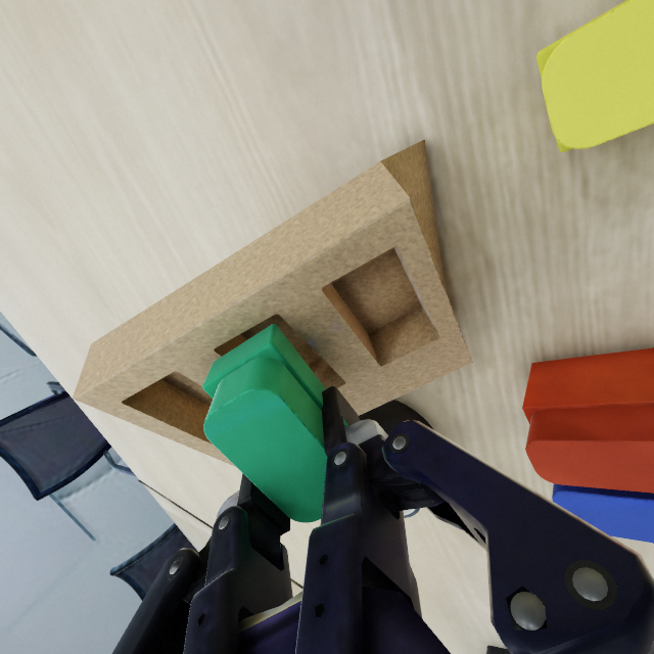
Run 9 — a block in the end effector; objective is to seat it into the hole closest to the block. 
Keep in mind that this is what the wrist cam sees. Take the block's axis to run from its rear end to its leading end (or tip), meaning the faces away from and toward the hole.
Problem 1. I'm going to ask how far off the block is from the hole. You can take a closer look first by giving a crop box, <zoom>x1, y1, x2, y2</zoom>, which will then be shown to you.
<zoom>150, 230, 430, 510</zoom>
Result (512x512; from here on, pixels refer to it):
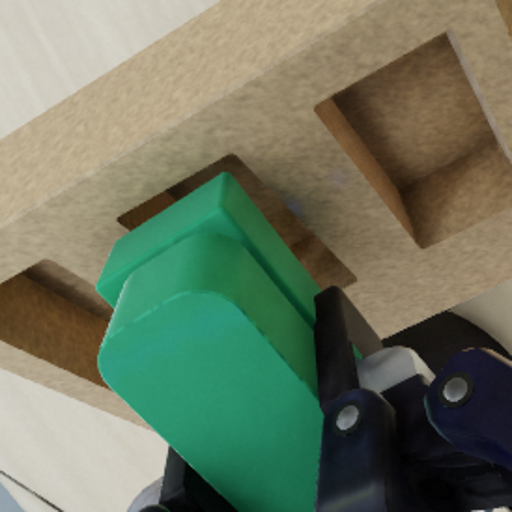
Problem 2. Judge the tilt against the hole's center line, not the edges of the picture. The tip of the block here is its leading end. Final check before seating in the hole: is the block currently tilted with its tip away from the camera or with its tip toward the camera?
It is tilted with its tip 22° away from the camera.
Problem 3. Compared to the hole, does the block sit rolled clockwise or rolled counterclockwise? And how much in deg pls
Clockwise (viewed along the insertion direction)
counterclockwise, 1°
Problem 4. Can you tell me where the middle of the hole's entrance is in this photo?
(250, 253)
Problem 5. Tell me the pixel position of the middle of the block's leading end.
(251, 304)
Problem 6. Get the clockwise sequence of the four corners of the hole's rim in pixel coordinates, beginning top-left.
(113, 219), (232, 151), (360, 280), (263, 327)
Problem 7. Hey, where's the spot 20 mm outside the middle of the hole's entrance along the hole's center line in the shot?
(261, 320)
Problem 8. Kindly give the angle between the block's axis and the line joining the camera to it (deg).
35°
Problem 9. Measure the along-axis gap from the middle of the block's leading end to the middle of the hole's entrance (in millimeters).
15.0 mm
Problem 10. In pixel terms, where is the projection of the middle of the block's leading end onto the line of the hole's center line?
(258, 303)
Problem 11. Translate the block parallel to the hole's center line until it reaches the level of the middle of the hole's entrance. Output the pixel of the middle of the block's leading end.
(244, 254)
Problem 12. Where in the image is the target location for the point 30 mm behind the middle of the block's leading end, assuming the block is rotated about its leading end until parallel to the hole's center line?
(270, 426)
